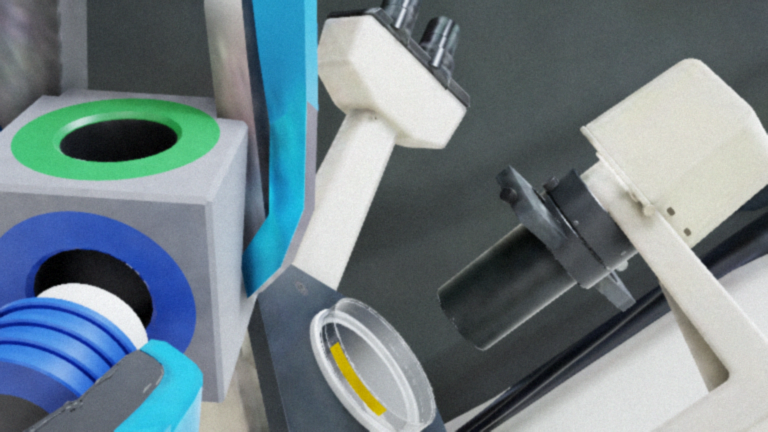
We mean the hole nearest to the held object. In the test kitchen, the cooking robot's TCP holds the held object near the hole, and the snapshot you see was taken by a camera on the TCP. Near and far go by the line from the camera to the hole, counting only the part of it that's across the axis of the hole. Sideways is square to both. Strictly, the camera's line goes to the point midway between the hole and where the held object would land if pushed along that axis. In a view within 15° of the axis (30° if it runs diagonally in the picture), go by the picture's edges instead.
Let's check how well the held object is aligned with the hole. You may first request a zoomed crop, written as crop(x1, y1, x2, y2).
crop(0, 162, 270, 432)
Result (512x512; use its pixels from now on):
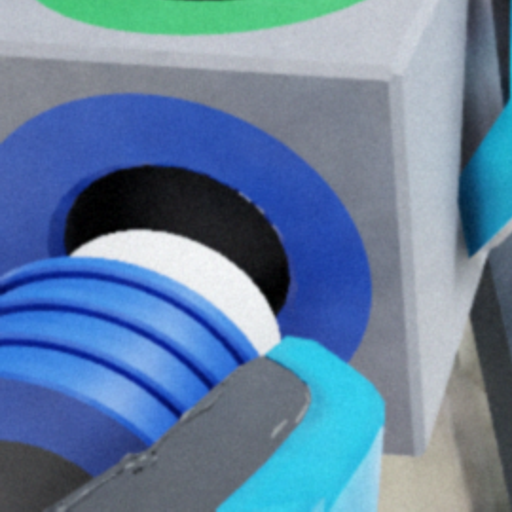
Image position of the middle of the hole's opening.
(172, 267)
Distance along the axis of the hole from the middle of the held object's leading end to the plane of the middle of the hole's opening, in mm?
15.3 mm
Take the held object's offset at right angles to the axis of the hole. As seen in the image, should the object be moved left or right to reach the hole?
Left
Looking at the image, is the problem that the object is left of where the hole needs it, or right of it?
It's right of it.
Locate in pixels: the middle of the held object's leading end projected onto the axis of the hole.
(132, 332)
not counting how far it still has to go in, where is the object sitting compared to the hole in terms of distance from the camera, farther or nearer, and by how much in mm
nearer, 3.7 mm
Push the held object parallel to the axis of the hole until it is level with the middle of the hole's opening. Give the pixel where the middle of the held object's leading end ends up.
(206, 262)
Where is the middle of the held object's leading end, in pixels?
(168, 328)
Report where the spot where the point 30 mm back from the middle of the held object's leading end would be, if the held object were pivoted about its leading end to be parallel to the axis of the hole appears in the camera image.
(76, 485)
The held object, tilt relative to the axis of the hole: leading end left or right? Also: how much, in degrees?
Right, 4°
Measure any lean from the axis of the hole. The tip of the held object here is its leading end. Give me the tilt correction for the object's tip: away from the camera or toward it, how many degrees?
Toward the camera, 2°
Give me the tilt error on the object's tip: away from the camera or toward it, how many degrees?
Away from the camera, 2°
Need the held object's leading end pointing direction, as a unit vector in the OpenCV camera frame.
[0.08, -0.44, 0.90]
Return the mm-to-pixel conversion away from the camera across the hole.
5.3
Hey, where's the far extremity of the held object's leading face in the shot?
(121, 404)
